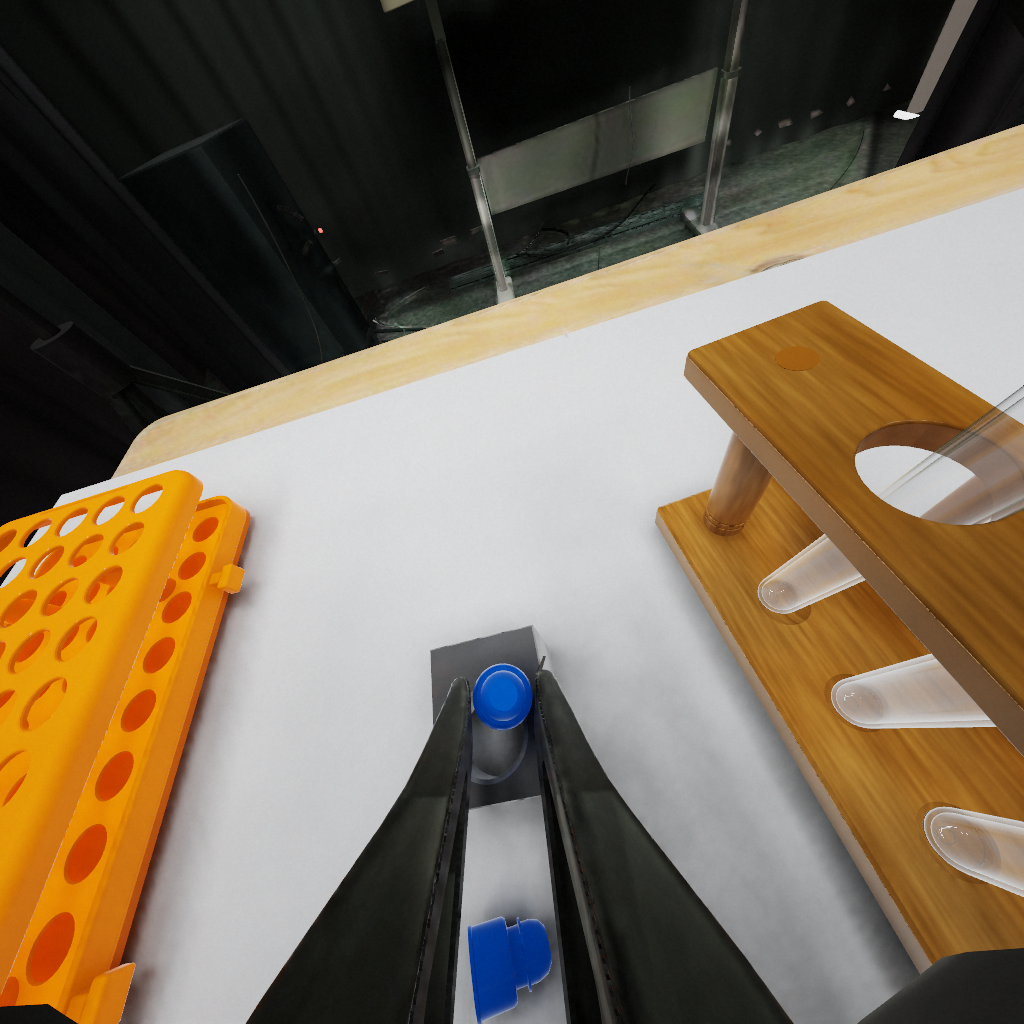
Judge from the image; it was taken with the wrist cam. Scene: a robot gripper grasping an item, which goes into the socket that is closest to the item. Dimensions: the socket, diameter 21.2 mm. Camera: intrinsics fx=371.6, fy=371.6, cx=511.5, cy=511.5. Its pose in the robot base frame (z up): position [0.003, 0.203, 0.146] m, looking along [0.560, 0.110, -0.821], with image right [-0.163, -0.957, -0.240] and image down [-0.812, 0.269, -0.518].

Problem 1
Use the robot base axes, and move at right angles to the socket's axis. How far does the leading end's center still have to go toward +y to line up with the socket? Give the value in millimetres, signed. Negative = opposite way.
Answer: 6.7

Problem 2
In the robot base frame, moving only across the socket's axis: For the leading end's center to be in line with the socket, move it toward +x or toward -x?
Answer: -x

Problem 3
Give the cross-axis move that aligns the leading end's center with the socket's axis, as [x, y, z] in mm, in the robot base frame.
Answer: [-7.7, 6.7, 0.0]

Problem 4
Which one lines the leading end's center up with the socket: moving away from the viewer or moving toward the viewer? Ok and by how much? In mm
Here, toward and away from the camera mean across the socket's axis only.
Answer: 3.3 mm away

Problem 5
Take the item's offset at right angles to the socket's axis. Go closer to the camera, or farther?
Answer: Farther.

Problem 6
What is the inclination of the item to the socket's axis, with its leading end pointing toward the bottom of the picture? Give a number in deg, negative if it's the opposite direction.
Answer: -1.4

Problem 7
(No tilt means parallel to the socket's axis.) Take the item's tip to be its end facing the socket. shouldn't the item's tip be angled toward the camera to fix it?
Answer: yes

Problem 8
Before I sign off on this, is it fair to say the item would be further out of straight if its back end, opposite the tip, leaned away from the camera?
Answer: No

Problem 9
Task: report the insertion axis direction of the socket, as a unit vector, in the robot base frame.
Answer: [0.00, 0.00, -1.00]
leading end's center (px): (502, 696)
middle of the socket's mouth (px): (487, 732)
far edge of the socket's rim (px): (452, 723)
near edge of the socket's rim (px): (523, 742)
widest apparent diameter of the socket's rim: 89 px
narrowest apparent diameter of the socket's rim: 72 px
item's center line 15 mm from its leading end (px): (503, 695)
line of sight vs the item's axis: 1.1°
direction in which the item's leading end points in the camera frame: [-0.04, 0.46, 0.89]
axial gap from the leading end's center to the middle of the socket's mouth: 4.0 mm
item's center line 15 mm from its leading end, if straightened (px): (486, 689)
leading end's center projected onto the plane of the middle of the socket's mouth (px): (505, 697)
